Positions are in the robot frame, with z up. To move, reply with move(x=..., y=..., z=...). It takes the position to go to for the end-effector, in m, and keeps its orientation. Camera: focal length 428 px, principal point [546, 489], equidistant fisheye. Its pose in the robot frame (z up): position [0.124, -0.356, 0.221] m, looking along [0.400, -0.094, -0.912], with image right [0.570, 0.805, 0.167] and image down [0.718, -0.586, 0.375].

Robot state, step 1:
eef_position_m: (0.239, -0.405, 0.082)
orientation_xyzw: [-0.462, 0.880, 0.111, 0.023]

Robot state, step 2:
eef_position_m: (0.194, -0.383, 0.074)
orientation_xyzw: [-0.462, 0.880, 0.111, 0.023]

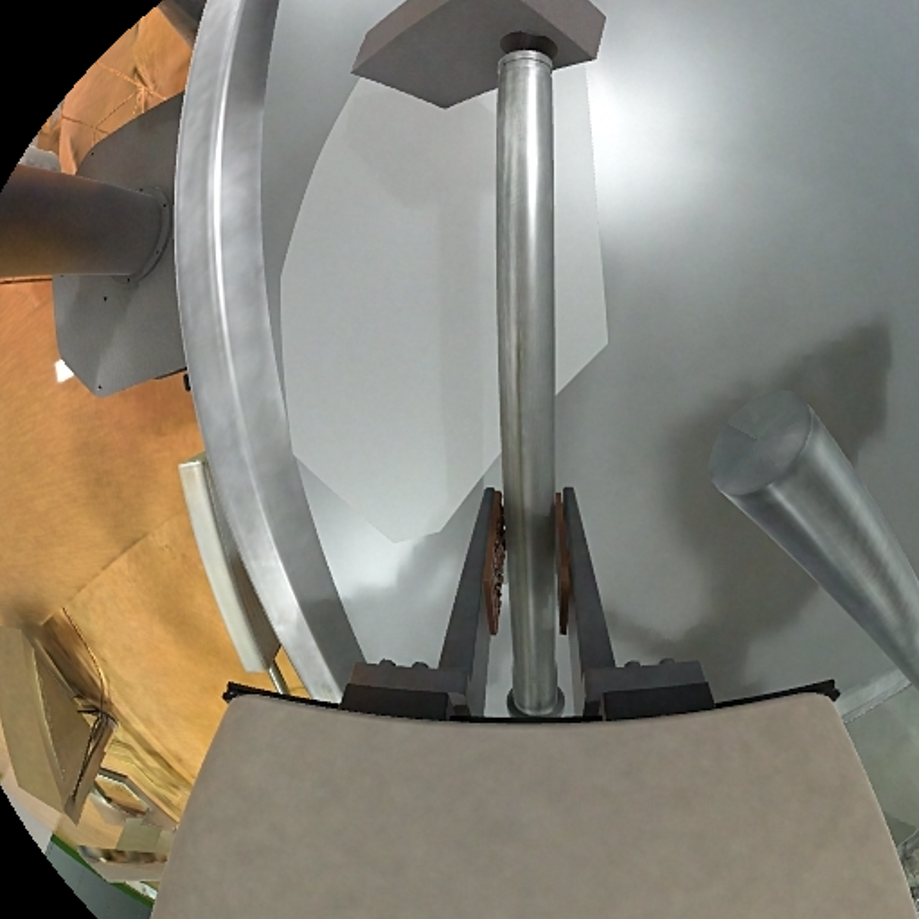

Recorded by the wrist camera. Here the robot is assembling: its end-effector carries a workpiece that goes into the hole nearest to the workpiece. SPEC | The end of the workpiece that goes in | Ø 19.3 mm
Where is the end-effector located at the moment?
(0.194, -0.383, 0.074)
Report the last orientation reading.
[-0.462, 0.880, 0.111, 0.023]
